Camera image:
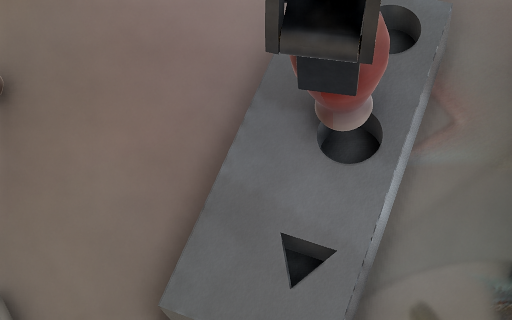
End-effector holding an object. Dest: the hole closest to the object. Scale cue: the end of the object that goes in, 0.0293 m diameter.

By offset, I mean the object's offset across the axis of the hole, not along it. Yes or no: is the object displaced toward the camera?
No

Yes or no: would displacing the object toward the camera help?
Yes

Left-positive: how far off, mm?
2 mm

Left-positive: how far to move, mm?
-2 mm
